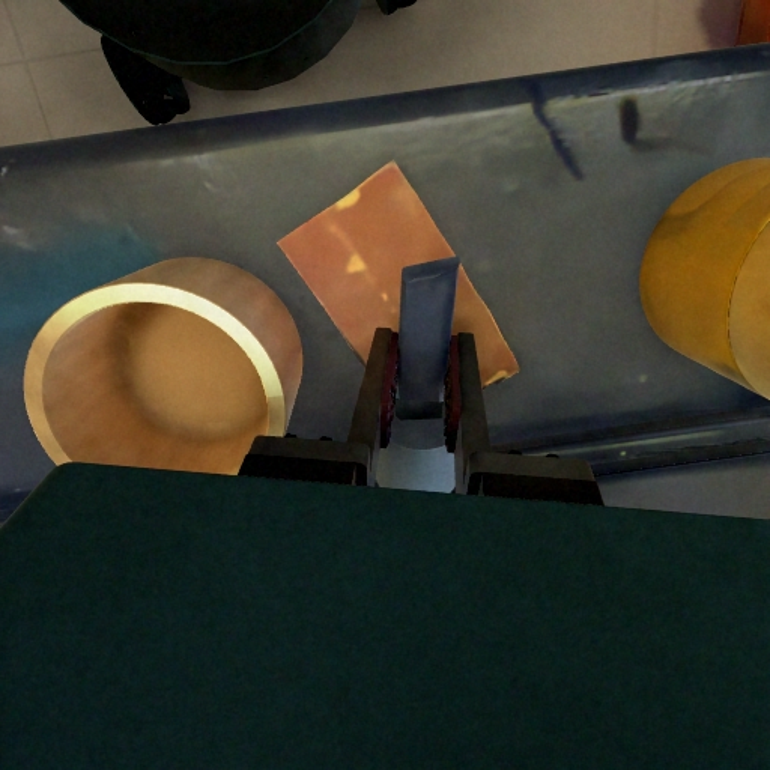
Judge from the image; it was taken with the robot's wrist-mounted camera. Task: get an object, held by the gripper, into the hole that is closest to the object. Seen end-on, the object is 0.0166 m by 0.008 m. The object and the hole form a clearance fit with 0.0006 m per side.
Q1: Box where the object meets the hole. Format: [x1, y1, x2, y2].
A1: [270, 220, 520, 470]
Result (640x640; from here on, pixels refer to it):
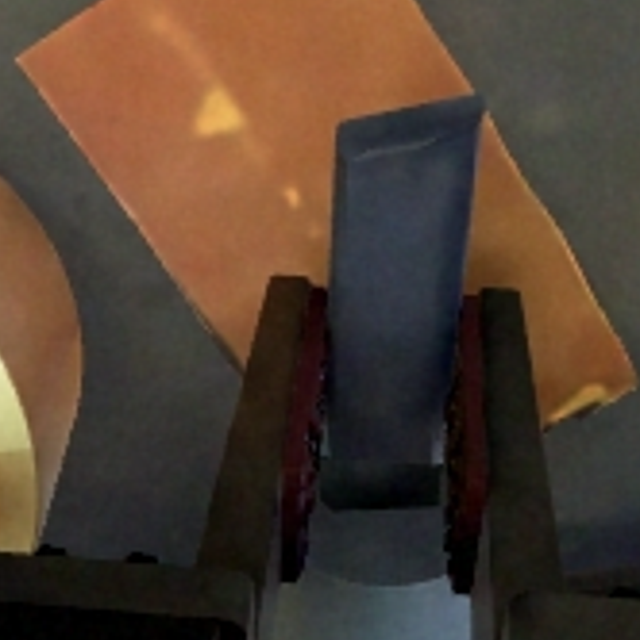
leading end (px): (381, 451)
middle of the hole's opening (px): (383, 482)
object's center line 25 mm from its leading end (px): (393, 300)
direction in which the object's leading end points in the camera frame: [-0.02, 0.78, 0.62]
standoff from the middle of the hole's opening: 3.1 mm
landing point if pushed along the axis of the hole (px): (380, 465)
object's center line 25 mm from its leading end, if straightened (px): (389, 322)

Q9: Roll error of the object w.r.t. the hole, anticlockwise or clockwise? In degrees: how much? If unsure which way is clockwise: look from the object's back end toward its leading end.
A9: 8 deg clockwise

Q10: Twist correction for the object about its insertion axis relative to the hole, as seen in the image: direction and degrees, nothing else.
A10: counterclockwise 8°

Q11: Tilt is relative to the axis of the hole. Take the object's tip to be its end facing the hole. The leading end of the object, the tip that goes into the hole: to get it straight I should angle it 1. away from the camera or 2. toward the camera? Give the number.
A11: 1

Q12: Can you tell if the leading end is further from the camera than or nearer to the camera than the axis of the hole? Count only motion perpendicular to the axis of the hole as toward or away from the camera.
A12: further

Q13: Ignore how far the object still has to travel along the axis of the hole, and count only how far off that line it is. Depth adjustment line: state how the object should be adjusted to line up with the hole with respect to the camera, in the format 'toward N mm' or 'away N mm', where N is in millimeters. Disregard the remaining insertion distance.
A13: toward 3.1 mm

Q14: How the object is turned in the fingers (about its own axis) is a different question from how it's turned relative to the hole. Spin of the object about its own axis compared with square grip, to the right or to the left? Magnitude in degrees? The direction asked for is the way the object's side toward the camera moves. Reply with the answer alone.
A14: 0 deg

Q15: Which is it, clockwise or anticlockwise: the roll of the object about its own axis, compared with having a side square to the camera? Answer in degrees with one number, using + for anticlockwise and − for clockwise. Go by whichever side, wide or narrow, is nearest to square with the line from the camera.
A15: 1
